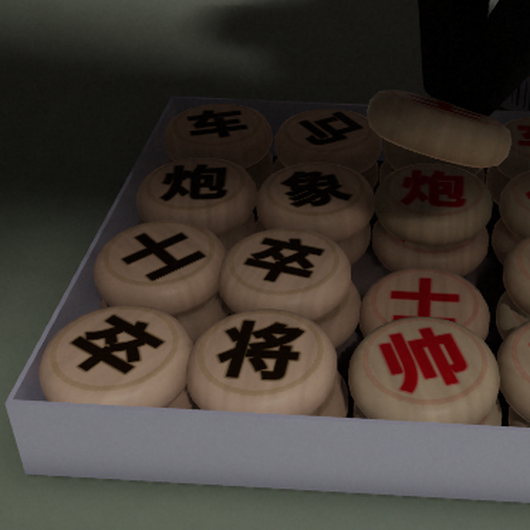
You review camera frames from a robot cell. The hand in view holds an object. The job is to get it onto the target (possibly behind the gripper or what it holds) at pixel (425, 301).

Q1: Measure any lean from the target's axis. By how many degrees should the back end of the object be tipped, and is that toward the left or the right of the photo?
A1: 14°, toward the left.
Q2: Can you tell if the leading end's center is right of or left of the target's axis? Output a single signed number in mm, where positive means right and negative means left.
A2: -0.2
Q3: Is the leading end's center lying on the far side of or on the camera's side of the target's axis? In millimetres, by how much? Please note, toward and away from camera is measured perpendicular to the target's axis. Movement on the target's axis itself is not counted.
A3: 0.2 mm to the far side
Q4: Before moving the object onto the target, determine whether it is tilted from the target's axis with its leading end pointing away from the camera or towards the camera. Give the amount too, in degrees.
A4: 22 degrees towards
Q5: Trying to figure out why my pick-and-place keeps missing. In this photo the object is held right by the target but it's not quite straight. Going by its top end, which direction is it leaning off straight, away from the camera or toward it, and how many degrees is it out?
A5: Away from the camera, 22°
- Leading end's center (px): [432, 149]
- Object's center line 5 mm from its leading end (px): [440, 123]
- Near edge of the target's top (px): [423, 342]
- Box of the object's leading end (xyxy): [366, 128, 498, 171]
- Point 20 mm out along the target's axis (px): [429, 219]
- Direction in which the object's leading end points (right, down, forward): [-0.28, 0.94, 0.21]
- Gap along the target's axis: 35.3 mm
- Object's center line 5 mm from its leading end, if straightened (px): [433, 125]
